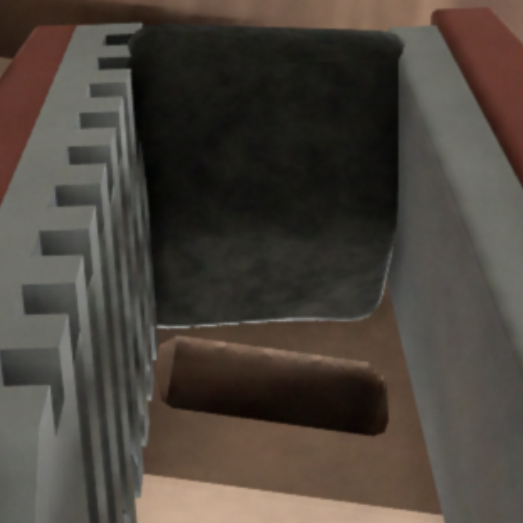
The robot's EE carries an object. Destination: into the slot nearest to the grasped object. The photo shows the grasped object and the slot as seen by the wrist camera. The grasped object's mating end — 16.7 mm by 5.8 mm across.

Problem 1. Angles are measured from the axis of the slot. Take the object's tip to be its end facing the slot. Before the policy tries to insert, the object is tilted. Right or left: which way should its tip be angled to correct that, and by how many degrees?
Left, 7 degrees
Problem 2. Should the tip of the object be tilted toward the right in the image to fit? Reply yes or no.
no
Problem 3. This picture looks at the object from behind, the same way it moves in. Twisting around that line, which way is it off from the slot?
Counterclockwise.
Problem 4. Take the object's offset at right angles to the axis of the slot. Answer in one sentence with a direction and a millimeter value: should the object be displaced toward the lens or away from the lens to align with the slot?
It should be displaced 3 mm away from the lens.
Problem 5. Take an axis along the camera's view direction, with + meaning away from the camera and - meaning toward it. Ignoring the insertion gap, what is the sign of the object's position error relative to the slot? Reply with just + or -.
-
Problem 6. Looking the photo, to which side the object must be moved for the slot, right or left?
Right
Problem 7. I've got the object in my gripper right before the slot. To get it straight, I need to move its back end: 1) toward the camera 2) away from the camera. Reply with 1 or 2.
1
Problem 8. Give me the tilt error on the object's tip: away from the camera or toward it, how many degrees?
Toward the camera, 4°
